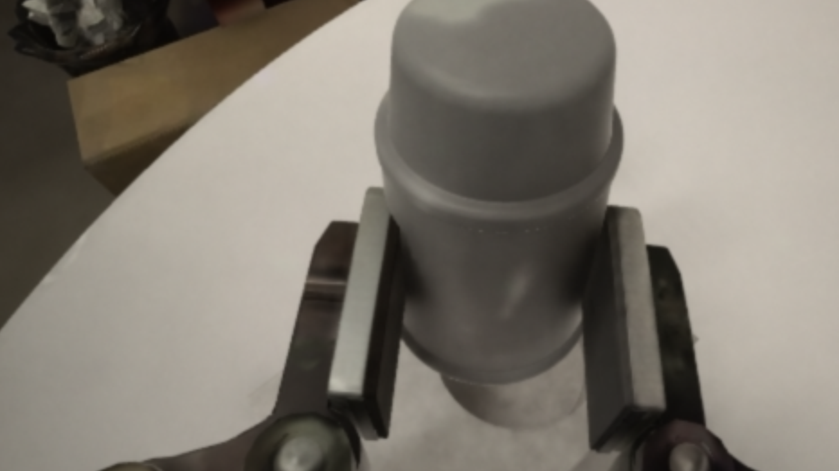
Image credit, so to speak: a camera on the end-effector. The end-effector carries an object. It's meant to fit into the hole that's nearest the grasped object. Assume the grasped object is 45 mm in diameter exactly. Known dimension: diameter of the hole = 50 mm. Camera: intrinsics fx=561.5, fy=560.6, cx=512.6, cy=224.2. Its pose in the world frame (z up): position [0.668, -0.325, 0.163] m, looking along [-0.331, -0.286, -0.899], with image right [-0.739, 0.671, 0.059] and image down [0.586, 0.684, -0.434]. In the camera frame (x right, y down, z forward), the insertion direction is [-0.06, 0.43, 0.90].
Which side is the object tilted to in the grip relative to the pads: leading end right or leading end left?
right
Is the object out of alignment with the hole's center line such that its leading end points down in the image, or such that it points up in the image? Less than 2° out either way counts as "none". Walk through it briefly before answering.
Leading end at (490, 290)
50 mm back along its center line: (504, 130)
If it were straight, that would be at (498, 177)
The difference has a component of 50.8 px up in the image
At about 5.67 px/mm, that's 50.8 / 5.67 = 9.0 mm
Its tail end leans asin(9.0 / 50) = 10° that way, so its leading end points down in the image
Final answer: down
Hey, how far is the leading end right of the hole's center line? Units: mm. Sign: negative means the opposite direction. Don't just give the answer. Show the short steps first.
Leading end at (490, 290), hole at (520, 337)
Gap along the axis ≈ 38.5 mm
Pushed straight in, it lands at (487, 334)
Its miss has a component of 32.8 px left
Scale that way ≈ 3.49 px/mm
Offset = 32.8 / 3.49 = 9.4 mm
Final answer: -9.4
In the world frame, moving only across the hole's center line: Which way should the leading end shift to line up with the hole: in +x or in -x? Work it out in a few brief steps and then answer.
Move right ≈ 9.4 mm, along [-0.74, 0.67, 0.00]
Move down in the image ≈ 0.6 mm, along [0.67, 0.74, 0.00]
x: 9.4 × -0.74 + 0.6 × 0.67 = -6.6 mm
Final answer: -x
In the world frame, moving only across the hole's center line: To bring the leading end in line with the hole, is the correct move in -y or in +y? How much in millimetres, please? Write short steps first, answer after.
Move right ≈ 9.4 mm, along [-0.74, 0.67, 0.00]
Move down in the image ≈ 0.6 mm, along [0.67, 0.74, 0.00]
y: 9.4 × 0.67 + 0.6 × 0.74 = 6.7 mm
Final answer: 6.7 mm +y
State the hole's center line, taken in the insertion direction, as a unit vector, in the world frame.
[0.00, 0.00, -1.00]
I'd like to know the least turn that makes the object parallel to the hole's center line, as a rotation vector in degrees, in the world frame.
[-7, 8, 0]
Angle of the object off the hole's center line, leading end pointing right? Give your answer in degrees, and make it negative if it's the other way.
-1
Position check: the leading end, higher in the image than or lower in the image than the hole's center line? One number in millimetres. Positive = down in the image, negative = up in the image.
-0.6
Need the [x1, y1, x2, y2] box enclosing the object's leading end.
[389, 212, 589, 387]
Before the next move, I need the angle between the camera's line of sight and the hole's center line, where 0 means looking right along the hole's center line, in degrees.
15
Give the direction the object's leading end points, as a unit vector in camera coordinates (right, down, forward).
[-0.07, 0.59, 0.81]
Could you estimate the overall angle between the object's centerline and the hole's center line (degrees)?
10
